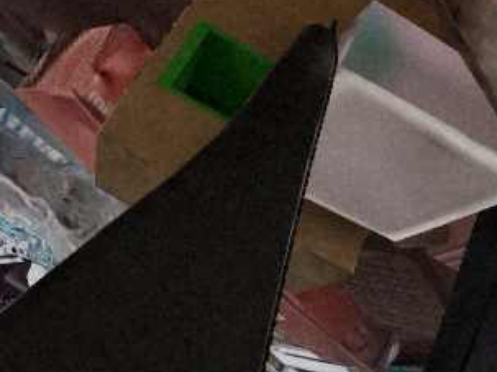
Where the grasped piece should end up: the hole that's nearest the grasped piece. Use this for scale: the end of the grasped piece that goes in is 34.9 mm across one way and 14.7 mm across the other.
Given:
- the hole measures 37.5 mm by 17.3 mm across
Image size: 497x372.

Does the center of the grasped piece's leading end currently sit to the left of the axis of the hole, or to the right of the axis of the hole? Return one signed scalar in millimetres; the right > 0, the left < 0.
14.3

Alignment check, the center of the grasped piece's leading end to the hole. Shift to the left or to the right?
Left

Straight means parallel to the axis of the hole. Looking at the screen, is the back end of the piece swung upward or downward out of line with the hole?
downward

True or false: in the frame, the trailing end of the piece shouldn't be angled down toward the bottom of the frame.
True

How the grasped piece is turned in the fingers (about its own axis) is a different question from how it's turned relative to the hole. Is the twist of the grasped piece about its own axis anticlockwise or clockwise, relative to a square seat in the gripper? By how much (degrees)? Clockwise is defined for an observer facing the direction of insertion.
Clockwise, 4°

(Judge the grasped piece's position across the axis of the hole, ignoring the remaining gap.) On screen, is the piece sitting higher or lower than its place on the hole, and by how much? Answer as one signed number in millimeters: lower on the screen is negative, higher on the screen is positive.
-17.4 mm

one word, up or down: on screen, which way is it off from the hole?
down

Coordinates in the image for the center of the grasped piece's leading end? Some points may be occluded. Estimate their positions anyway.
(332, 179)

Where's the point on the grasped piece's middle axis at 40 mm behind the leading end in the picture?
(449, 103)

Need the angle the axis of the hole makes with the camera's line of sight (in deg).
31°

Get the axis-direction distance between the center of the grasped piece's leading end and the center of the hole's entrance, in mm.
6.1 mm

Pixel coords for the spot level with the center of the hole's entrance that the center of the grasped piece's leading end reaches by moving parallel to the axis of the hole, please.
(321, 188)

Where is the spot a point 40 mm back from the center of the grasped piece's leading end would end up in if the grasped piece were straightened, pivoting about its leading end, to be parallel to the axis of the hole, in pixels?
(446, 95)

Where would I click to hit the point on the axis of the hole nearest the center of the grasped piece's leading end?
(273, 88)

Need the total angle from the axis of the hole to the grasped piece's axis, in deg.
2°
